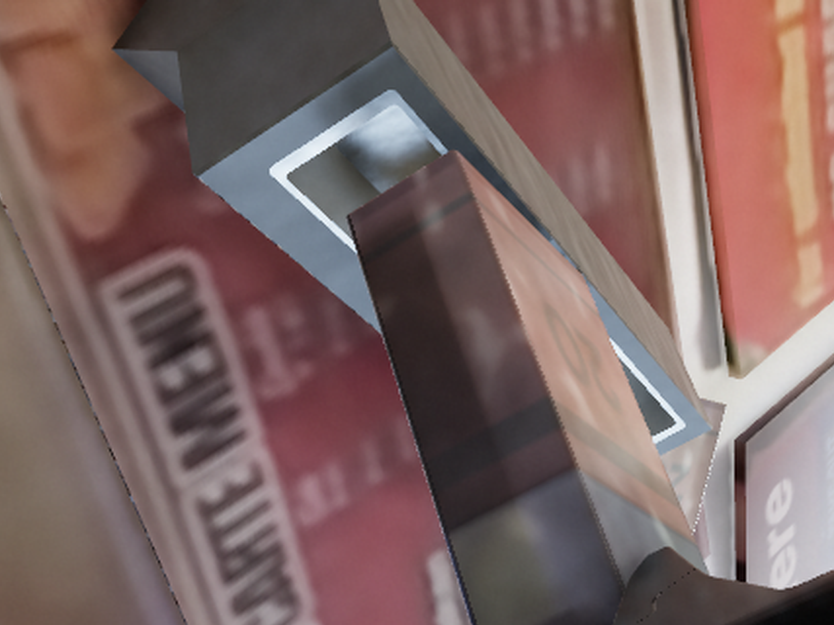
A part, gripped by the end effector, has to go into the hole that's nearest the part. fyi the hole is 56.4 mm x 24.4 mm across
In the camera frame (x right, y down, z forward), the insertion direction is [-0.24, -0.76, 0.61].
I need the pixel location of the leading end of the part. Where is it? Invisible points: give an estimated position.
[474, 249]
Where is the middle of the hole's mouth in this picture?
[424, 227]
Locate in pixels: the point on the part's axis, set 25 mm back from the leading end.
[516, 360]
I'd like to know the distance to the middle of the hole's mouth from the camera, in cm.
22.6 cm
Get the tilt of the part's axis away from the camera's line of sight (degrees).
55
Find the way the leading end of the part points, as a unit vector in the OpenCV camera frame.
[-0.30, -0.83, 0.48]
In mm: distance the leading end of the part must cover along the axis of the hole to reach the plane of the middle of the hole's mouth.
12.0 mm
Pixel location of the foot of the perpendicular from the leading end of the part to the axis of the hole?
[437, 271]
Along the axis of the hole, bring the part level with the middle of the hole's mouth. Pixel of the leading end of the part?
[460, 205]
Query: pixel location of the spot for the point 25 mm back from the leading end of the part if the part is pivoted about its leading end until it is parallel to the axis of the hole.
[508, 350]
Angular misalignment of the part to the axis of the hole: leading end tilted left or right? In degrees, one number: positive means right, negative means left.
-2
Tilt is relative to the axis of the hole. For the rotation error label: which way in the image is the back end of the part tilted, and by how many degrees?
Right, 2°
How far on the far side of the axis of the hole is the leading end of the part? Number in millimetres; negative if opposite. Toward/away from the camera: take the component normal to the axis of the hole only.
-2.7
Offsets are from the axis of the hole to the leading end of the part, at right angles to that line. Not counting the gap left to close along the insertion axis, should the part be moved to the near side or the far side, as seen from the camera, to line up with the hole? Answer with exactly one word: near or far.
far
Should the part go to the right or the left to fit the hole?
It should go to the left.
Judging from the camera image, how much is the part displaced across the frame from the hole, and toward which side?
7.9 mm toward the right
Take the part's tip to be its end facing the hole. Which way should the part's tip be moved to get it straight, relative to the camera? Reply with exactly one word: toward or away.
away
